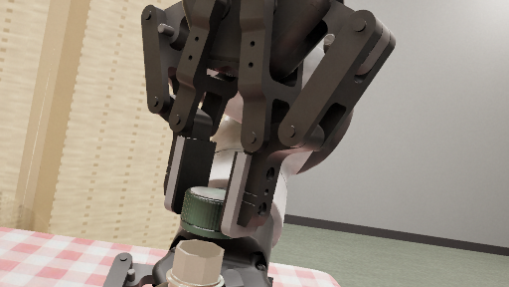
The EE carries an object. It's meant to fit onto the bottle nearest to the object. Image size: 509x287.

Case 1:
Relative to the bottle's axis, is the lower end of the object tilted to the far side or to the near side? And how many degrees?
1 degree to the near side
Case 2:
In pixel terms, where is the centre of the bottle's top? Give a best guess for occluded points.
(200, 248)
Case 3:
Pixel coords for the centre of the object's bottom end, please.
(209, 228)
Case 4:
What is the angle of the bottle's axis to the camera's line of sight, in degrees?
70
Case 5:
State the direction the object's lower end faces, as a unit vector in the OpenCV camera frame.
[-0.19, 0.98, 0.07]
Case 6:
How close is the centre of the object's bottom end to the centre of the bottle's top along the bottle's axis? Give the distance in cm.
1.2 cm
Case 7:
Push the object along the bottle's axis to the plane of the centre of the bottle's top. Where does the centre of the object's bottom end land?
(206, 251)
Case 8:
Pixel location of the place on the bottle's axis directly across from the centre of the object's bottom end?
(204, 225)
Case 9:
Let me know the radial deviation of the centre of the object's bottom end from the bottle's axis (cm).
0.4
